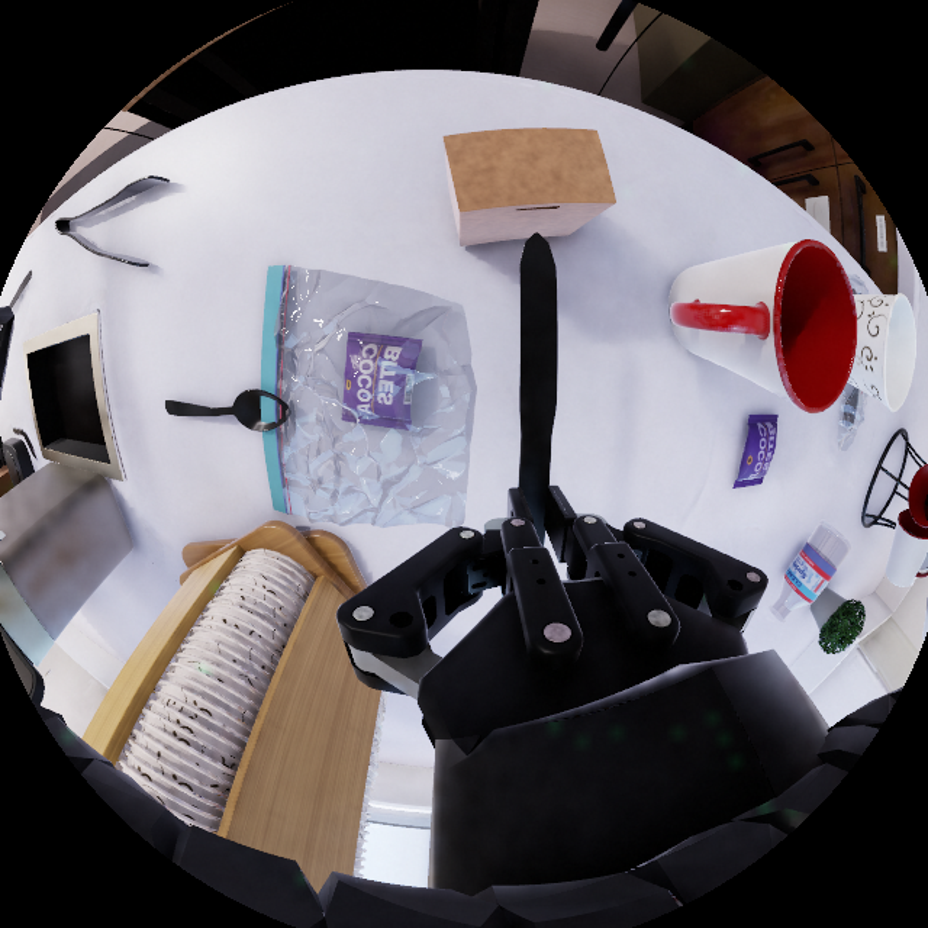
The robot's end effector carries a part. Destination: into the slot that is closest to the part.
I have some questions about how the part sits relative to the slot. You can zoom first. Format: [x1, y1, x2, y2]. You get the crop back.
[460, 180, 640, 360]
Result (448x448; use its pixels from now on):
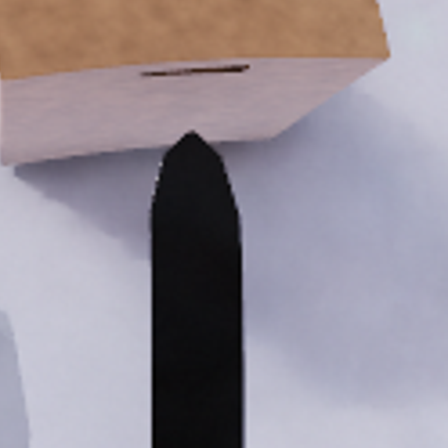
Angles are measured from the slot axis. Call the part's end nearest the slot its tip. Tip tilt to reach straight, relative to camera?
6.1° toward the camera.
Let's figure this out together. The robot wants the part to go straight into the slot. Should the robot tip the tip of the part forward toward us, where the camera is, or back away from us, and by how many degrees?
Forward toward us, 6.1 degrees.
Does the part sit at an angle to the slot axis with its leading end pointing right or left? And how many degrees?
Right, 8.0°
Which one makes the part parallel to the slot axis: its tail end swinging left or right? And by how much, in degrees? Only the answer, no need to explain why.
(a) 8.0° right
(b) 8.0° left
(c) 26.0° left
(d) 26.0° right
a
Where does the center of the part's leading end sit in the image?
[192, 131]
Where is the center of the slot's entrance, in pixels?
[193, 72]
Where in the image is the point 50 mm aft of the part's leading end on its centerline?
[196, 407]
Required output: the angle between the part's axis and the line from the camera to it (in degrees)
71.8°
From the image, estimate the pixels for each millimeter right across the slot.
5.8
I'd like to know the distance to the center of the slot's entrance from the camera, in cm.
16.0 cm
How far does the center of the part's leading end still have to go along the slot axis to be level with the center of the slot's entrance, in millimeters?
11 mm
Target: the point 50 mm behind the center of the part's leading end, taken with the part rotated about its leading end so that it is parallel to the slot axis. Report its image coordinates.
[236, 404]
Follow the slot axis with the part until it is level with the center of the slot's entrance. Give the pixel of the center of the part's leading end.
[180, 73]
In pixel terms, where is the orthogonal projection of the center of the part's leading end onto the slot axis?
[205, 130]
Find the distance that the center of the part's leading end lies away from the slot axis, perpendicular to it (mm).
2 mm
